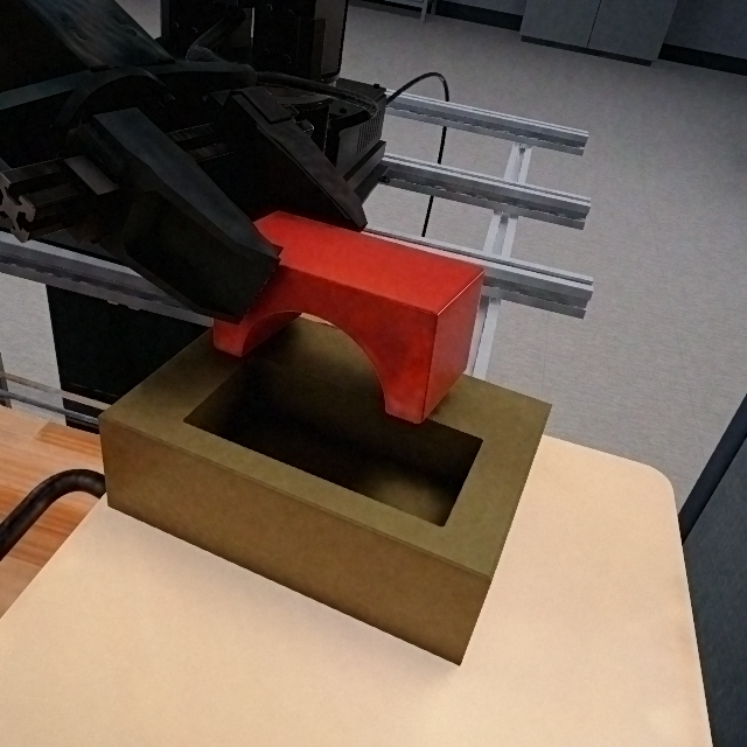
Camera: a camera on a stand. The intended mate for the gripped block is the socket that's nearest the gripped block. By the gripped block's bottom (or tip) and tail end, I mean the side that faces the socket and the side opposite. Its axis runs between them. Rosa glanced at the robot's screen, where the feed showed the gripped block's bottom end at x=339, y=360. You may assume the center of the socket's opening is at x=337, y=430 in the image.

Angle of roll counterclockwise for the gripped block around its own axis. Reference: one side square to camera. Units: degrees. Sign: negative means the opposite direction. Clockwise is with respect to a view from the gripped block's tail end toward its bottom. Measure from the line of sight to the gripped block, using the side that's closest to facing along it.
-29

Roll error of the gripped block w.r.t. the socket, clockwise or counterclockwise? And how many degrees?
Clockwise, 6°

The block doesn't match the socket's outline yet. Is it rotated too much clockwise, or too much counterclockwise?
It's rotated too much clockwise.

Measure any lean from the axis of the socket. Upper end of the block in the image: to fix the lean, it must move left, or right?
right

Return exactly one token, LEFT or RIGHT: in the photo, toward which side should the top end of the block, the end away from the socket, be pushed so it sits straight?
RIGHT

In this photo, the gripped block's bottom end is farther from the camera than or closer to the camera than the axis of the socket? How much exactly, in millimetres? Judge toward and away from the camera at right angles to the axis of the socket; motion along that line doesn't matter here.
Farther, 23.7 mm

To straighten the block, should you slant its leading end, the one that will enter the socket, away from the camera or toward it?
away

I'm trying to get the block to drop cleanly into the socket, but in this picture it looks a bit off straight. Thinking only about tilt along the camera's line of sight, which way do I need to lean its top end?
Toward the camera
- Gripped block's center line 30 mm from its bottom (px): x=345, y=254
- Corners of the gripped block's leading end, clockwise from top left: x=213, y=348, x=276, y=307, x=466, y=371, x=420, y=427
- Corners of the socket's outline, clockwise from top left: x=181, y=421, x=254, y=354, x=483, y=439, x=443, y=528
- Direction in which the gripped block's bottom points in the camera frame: [-0.07, 0.83, 0.55]
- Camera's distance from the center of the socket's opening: 16.7 cm
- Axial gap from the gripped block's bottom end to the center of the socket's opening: 3.9 mm
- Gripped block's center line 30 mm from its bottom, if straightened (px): x=354, y=257
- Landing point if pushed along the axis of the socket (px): x=338, y=372
